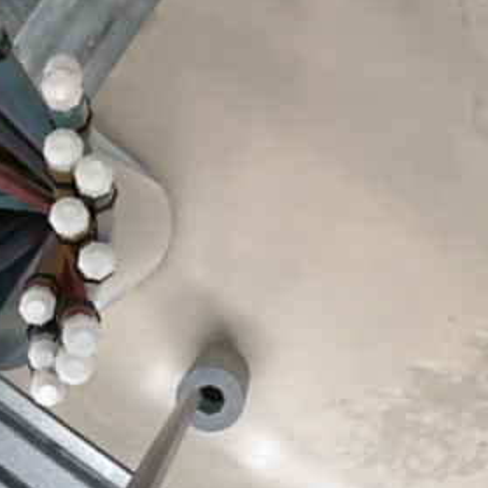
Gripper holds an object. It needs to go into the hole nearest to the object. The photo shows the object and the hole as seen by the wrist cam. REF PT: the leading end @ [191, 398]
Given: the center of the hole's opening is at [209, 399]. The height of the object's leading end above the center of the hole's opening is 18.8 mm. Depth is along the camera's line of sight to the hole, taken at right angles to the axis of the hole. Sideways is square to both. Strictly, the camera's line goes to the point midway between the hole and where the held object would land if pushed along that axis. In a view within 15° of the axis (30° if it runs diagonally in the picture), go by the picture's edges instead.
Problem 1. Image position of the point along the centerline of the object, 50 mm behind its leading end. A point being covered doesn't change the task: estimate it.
[170, 436]
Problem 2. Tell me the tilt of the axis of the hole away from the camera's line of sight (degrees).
17°
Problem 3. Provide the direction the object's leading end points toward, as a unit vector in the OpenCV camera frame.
[0.11, -0.15, 0.98]
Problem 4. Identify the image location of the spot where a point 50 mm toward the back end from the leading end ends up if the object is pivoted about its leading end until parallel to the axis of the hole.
[164, 444]
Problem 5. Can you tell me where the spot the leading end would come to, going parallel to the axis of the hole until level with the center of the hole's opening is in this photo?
[198, 385]
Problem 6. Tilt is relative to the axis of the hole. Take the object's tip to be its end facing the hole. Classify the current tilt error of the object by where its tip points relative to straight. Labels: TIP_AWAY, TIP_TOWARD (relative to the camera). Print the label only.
TIP_AWAY
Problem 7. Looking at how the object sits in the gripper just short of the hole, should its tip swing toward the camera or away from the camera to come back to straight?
Its tip should swing 4° toward the camera.
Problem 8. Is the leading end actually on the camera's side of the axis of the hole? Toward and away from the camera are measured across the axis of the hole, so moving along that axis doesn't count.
Yes
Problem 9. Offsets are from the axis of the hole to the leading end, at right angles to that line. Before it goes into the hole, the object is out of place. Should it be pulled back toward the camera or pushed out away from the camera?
Pushed out
